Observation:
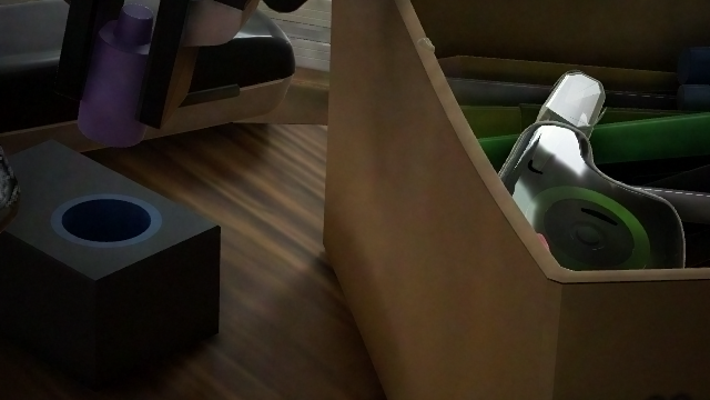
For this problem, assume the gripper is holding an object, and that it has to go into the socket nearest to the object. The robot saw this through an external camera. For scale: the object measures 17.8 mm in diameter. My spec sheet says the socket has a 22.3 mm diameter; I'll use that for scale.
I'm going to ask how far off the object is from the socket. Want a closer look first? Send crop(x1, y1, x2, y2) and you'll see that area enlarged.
crop(0, 0, 370, 370)
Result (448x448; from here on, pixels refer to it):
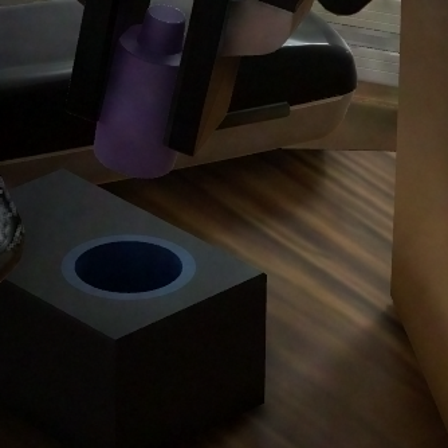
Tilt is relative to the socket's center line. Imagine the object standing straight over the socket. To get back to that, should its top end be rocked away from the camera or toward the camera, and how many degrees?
Away from the camera, 3 degrees.
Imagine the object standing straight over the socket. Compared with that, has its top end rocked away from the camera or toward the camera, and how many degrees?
Toward the camera, 3 degrees.
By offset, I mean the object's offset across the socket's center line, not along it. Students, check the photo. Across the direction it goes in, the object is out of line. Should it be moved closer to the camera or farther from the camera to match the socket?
Farther
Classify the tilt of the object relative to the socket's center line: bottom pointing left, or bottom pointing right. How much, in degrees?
11° left
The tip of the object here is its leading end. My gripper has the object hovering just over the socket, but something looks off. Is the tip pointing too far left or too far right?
Too far left.
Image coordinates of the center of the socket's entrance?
(128, 266)
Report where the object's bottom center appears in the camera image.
(133, 157)
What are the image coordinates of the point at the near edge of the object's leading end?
(133, 178)
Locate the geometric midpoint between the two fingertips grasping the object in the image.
(146, 114)
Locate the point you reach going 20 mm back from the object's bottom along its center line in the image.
(153, 71)
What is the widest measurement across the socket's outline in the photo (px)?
108
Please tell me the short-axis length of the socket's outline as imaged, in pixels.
52
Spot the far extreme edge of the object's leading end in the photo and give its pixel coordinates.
(133, 137)
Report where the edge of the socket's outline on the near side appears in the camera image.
(128, 293)
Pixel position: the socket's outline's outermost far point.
(128, 240)
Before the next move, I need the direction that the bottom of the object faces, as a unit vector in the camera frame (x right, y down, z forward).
[-0.24, 0.84, 0.49]
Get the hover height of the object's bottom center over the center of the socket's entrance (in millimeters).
26.8
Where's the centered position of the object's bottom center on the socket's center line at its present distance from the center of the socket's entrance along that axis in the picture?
(128, 150)
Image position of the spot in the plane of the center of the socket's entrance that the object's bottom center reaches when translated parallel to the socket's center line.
(134, 273)
